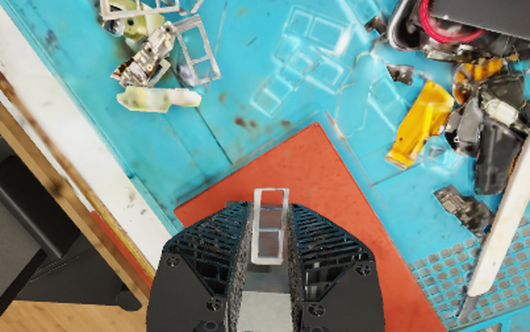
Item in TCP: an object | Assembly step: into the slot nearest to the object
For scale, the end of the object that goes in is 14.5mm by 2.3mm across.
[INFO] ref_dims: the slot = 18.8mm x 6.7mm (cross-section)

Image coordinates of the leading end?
[266, 263]
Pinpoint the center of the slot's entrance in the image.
[252, 267]
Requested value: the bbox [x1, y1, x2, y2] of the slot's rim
[233, 262, 273, 273]
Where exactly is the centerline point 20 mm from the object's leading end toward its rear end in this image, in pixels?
[269, 223]
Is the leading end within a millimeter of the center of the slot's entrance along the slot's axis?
No
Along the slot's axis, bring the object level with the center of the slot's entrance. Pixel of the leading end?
[265, 276]
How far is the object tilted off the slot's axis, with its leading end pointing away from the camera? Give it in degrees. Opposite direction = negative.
-4.5
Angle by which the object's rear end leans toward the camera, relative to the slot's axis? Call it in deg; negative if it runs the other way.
-4.5
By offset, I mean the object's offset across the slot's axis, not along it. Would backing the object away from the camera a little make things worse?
No
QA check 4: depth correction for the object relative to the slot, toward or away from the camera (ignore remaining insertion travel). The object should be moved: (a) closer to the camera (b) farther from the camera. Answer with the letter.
b
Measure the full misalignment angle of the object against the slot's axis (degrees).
4.6
